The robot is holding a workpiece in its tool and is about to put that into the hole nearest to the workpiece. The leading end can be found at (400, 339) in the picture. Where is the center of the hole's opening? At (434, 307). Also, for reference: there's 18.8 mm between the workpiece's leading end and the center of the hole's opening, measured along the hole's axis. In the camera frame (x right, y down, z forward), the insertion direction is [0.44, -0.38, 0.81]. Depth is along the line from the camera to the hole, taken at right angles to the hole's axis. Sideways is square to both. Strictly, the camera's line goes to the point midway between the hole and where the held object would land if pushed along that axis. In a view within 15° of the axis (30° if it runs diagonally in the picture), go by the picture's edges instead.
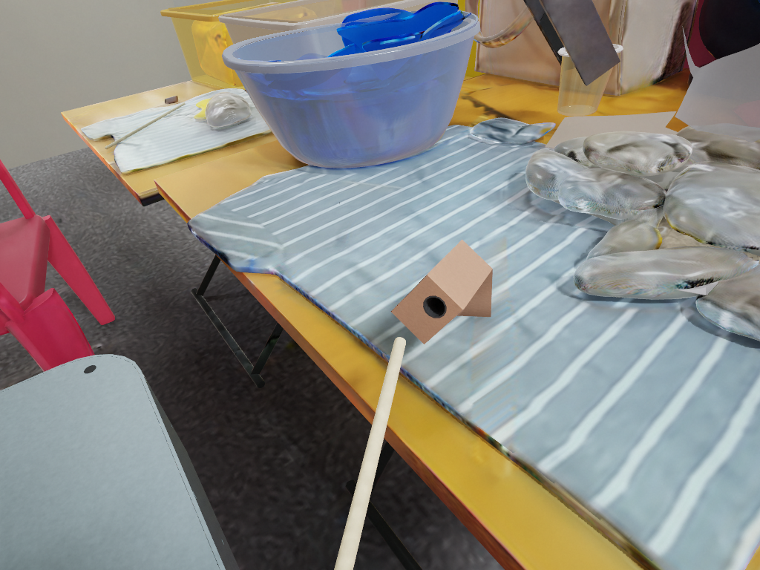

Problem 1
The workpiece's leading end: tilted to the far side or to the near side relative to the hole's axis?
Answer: Near side
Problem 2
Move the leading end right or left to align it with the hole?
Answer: Right
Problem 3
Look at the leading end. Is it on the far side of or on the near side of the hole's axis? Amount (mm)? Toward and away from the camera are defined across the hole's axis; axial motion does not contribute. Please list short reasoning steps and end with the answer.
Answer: Leading end at (400, 339), hole at (434, 307)
Gap along the axis ≈ 18.8 mm
Pushed straight in, it lands at (418, 318)
Its miss has a component of 19.3 px to the far side
Scale that way ≈ 1.98 px/mm
Offset = 19.3 / 1.98 = 9.7 mm
Answer: Far side, 9.7 mm
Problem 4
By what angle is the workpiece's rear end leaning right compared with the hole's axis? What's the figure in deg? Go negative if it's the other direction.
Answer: 18
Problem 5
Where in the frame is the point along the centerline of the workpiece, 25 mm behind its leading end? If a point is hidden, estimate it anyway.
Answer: (388, 387)
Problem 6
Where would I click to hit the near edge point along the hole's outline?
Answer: (440, 300)
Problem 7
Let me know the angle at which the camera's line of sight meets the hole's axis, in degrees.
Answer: 33 degrees
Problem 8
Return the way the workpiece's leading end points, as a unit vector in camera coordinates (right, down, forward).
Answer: [0.20, -0.58, 0.79]
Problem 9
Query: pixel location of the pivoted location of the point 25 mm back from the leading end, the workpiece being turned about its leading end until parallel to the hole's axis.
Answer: (371, 373)
